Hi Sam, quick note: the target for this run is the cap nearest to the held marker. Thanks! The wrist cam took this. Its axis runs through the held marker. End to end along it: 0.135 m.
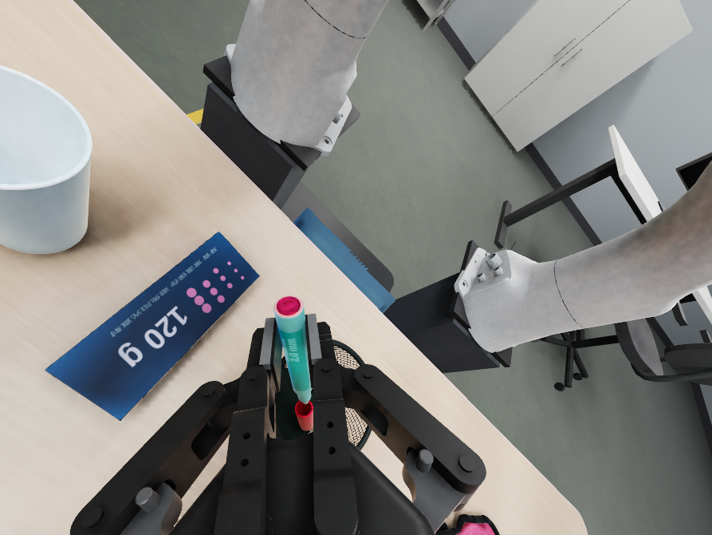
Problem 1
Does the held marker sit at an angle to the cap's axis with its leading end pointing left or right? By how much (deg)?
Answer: 1 deg right

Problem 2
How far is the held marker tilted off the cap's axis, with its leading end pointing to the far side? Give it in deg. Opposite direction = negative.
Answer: 0

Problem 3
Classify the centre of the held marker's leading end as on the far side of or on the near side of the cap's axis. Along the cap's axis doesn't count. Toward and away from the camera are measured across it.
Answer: Far side

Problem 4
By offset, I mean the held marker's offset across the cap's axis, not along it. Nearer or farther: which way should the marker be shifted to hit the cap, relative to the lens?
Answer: Nearer
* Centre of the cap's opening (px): (303, 408)
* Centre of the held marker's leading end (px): (305, 402)
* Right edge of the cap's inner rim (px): (311, 406)
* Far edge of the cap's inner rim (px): (302, 400)
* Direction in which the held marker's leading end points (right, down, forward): [0.00, 0.64, 0.77]
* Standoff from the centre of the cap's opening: 7 mm
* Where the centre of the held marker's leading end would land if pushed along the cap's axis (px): (306, 405)
